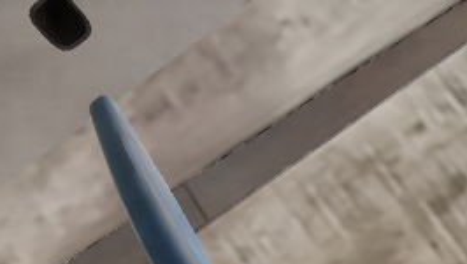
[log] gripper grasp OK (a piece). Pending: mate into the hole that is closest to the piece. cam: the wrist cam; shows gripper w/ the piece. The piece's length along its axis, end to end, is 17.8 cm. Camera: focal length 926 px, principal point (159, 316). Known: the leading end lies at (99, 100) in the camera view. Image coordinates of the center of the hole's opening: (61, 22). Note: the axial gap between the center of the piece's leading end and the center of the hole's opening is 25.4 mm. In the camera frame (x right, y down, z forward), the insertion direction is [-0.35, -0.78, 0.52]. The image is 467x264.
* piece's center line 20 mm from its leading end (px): (130, 161)

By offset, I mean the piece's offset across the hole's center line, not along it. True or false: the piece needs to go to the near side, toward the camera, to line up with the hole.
True

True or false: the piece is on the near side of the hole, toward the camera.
False
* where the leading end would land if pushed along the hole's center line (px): (64, 26)
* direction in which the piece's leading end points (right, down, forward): [-0.34, -0.75, 0.57]

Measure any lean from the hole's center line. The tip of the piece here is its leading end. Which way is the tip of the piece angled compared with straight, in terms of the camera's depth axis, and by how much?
Away from the camera, 3.3°

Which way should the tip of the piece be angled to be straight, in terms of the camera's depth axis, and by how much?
Toward the camera, 3.3°
